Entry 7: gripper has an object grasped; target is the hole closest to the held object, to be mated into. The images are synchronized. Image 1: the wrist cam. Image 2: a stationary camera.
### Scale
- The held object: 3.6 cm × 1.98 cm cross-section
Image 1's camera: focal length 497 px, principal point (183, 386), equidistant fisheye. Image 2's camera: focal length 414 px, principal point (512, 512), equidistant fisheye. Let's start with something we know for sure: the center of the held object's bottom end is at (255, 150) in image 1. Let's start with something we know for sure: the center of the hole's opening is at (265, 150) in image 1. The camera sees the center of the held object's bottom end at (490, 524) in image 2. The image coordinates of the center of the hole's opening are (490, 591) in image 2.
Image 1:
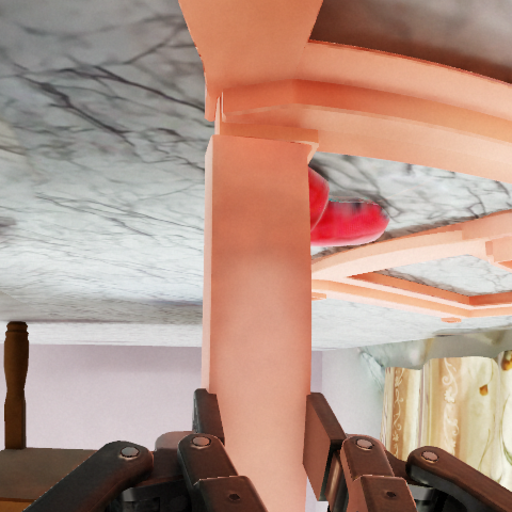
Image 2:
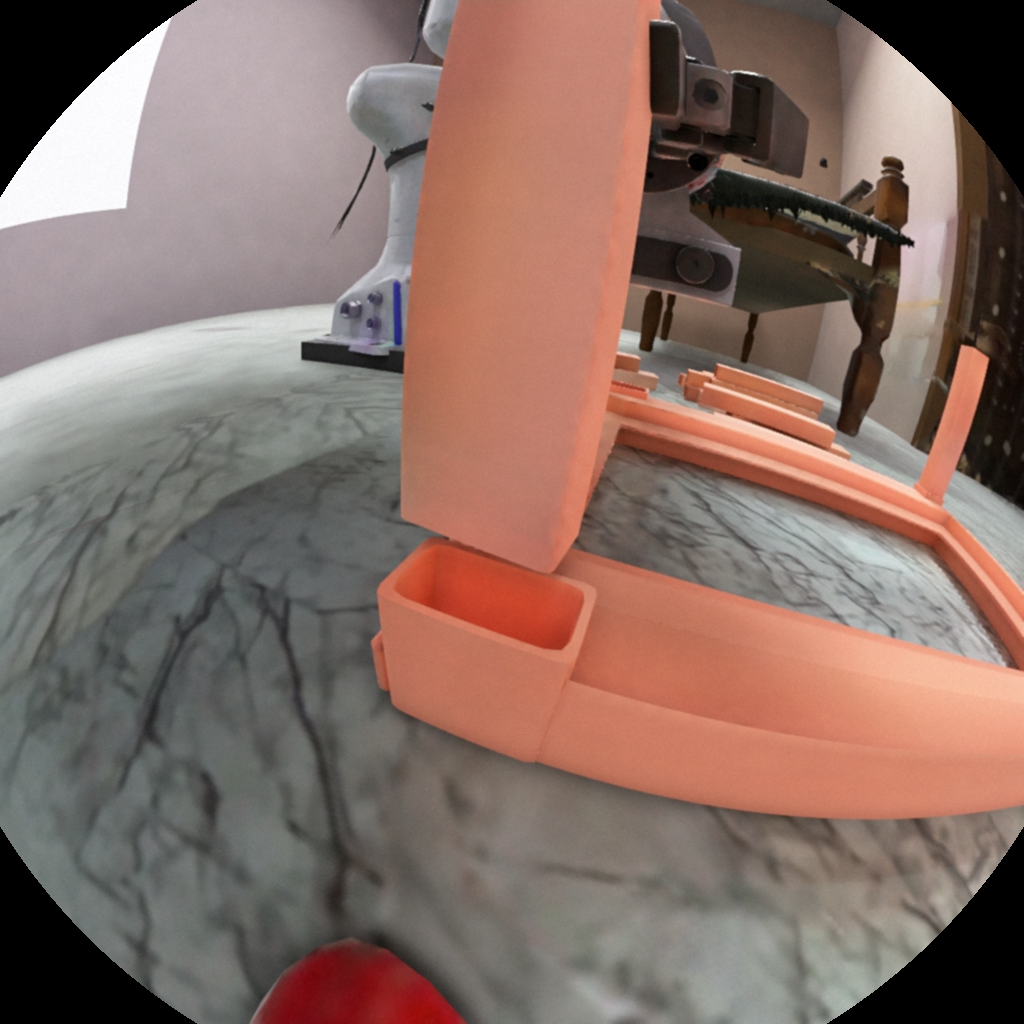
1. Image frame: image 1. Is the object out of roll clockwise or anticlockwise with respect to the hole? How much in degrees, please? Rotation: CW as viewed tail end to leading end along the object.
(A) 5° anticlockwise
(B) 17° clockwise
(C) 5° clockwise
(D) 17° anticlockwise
C
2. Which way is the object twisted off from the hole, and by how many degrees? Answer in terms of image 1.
Clockwise, 5°
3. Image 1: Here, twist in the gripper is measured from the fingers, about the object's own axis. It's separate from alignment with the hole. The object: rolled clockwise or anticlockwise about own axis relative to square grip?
clockwise
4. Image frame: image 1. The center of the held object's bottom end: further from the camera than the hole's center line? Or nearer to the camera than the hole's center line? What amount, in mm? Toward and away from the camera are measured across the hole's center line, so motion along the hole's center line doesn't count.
14.2 mm nearer
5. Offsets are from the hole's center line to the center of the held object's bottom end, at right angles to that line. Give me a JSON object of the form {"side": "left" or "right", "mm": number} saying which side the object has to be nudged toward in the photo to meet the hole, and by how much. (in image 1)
{"side": "right", "mm": 4.1}
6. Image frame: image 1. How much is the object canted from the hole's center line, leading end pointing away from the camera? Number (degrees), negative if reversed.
+1
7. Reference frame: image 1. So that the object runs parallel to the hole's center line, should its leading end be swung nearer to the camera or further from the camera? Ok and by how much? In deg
1° nearer
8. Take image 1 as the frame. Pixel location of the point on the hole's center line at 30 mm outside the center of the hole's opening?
(266, 218)
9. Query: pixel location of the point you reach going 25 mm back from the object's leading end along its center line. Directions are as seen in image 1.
(256, 210)
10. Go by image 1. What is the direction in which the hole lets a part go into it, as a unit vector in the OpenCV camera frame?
[0.02, -1.00, -0.02]
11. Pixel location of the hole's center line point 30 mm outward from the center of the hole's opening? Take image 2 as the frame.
(507, 450)
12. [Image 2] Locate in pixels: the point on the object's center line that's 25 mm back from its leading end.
(503, 414)
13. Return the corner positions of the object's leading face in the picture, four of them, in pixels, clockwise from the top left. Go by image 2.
(397, 517), (446, 486), (580, 530), (550, 575)
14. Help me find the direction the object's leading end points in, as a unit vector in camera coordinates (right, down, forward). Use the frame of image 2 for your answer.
[-0.12, 0.87, 0.48]
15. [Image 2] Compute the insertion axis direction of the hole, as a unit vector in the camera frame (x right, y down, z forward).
[-0.12, 0.86, 0.49]
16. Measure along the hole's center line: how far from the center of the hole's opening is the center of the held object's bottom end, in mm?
6.7 mm
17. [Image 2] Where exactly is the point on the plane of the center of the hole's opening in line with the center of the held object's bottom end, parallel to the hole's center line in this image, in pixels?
(487, 548)
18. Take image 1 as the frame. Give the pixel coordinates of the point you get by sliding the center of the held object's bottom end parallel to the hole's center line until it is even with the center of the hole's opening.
(254, 135)
